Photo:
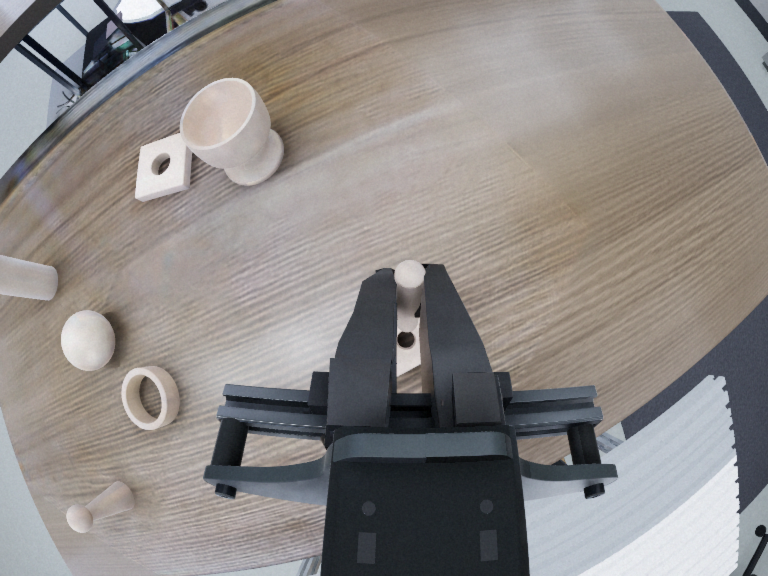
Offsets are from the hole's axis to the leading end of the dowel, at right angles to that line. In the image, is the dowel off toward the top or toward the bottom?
Top

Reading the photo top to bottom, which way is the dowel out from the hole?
Toward the top

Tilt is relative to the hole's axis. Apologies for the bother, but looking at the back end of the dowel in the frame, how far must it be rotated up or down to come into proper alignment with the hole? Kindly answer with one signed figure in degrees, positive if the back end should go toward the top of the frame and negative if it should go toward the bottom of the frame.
-16°
